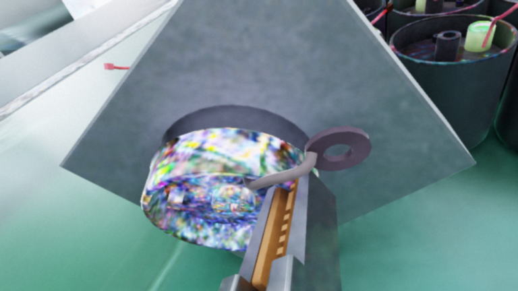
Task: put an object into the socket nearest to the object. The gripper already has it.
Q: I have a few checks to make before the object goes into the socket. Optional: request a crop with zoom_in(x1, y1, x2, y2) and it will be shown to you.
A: zoom_in(50, 0, 340, 290)
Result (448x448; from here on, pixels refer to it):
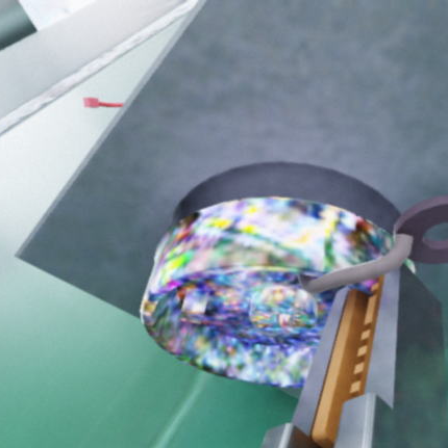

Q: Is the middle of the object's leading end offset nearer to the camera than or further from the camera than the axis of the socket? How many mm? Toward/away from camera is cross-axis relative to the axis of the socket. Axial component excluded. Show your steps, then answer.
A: Leading end at (287, 276), socket at (291, 265)
Gap along the axis ≈ 6.4 mm
Pushed straight in, it lands at (289, 261)
Its miss has a component of 3.4 px nearer to the camera
Scale that way ≈ 2.21 px/mm
Offset = 3.4 / 2.21 = 1.5 mm
Answer: nearer, 1.5 mm

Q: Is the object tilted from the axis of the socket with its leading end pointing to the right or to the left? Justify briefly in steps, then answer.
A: Leading end at (287, 276)
20 mm back along its center line: (280, 339)
If it were straight, that would be at (279, 333)
The difference has a component of 2.0 px to the right
At about 3.76 px/mm, that's 2.0 / 3.76 = 0.5 mm
Its tail end leans asin(0.5 / 20) = 1° that way, so its leading end points to the left
Answer: left

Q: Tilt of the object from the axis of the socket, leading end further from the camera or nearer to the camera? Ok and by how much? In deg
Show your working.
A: If it were straight, the object would be seen about 49° from end-on
It's seen about 58° from end-on
Its tail end leans 58 - 49 = 9° further from the camera, so its leading end points nearer to the camera
Answer: nearer, 9°

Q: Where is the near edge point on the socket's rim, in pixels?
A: (306, 163)

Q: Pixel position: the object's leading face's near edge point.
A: (299, 194)

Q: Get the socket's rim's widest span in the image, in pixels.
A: 251 px

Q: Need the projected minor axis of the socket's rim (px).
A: 173 px

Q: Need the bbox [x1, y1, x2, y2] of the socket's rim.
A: [166, 162, 417, 336]

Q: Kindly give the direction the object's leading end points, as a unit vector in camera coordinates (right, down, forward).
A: [0.05, -0.77, 0.63]

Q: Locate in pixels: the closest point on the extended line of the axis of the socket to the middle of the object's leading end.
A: (289, 280)
